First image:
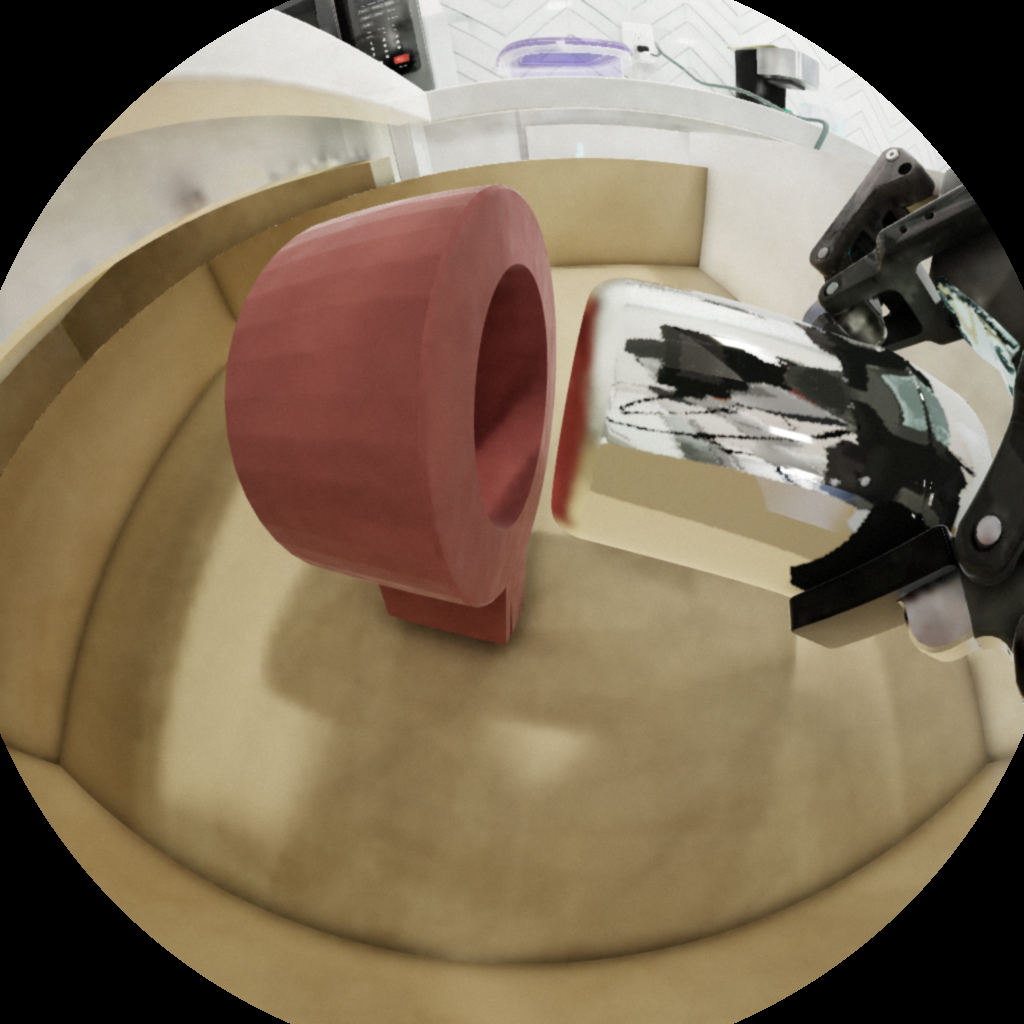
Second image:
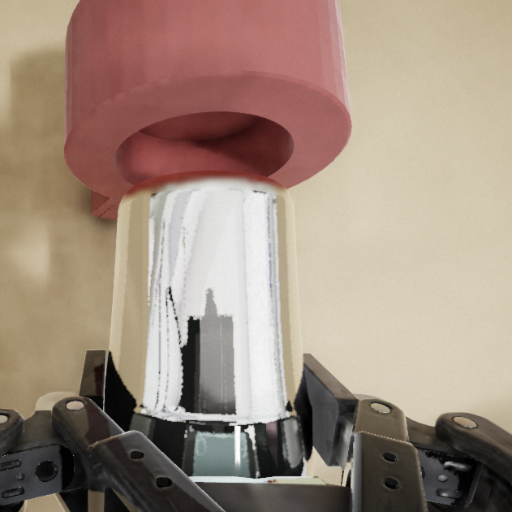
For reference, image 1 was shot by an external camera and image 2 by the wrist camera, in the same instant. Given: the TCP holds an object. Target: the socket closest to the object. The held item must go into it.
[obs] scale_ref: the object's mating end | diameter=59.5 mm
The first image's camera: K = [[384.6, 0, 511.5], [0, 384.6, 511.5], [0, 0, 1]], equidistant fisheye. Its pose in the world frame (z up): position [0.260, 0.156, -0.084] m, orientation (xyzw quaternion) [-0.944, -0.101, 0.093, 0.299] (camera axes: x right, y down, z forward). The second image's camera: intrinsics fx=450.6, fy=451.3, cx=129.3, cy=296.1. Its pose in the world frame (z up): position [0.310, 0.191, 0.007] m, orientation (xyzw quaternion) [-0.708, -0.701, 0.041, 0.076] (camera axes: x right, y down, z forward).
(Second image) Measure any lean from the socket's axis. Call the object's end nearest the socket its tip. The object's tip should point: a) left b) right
a
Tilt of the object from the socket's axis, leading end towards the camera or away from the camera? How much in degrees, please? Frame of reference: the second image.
Towards, 6 degrees
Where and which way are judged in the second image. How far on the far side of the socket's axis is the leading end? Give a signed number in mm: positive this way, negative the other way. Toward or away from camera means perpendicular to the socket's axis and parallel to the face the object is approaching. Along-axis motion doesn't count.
0
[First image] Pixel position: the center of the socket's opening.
(522, 397)
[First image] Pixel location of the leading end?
(574, 402)
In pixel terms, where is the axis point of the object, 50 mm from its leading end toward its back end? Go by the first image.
(777, 453)
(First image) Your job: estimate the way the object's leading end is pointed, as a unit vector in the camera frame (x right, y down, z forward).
[-0.96, -0.21, 0.16]
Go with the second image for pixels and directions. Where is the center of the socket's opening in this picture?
(201, 161)
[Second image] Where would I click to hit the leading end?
(203, 194)
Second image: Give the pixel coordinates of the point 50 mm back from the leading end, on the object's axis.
(202, 341)
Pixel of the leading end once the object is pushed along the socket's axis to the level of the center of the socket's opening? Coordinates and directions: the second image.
(202, 161)
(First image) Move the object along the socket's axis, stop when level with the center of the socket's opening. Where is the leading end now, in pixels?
(522, 397)
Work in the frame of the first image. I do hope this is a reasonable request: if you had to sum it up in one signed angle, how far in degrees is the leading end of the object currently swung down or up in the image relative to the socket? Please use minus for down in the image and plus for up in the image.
+6°
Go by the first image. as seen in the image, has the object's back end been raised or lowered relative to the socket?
it's been lowered.
